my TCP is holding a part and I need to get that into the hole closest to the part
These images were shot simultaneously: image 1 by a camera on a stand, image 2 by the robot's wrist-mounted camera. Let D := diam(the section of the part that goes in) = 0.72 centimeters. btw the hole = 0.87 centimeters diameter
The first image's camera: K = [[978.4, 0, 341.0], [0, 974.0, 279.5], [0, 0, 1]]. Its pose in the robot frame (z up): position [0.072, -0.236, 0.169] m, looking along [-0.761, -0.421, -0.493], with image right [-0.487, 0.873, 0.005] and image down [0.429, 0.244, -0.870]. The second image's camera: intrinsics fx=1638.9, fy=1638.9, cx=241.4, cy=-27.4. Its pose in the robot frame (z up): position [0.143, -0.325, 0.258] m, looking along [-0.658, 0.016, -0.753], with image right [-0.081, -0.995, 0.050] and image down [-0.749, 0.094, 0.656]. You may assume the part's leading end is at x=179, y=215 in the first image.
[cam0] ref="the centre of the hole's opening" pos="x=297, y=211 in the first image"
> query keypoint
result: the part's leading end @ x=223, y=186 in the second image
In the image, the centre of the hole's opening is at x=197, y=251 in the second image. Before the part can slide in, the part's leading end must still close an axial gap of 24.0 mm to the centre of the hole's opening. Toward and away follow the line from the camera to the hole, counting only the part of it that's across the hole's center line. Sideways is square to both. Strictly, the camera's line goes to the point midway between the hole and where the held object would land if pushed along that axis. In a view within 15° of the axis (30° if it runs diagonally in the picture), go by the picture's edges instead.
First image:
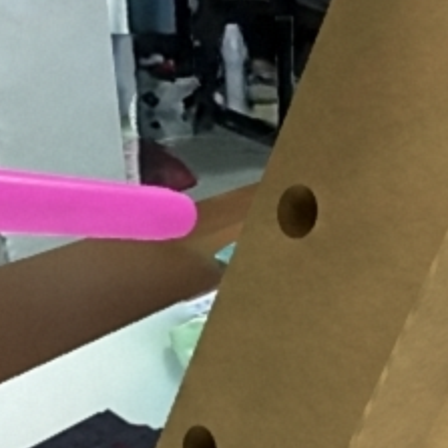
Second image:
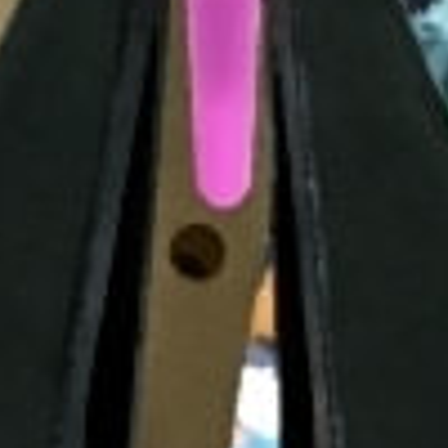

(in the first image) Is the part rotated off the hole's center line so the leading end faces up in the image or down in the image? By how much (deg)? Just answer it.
up, 0.5°
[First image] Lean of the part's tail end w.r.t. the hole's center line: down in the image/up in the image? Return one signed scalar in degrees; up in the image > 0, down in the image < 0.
-0.5
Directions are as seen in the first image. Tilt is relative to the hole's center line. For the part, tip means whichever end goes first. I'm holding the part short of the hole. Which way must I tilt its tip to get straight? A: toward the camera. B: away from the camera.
A
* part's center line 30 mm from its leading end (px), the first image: x=11, y=202
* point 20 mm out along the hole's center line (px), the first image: x=203, y=201
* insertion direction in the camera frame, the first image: [0.64, 0.02, 0.77]
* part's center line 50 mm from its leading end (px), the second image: x=223, y=52
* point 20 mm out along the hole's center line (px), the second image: x=220, y=211
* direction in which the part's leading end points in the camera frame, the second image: [-0.01, 0.41, 0.91]
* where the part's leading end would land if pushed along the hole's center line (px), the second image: x=195, y=236
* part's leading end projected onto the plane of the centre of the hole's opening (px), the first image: x=294, y=226
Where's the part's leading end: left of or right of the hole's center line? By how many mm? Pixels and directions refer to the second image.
left, 1.4 mm
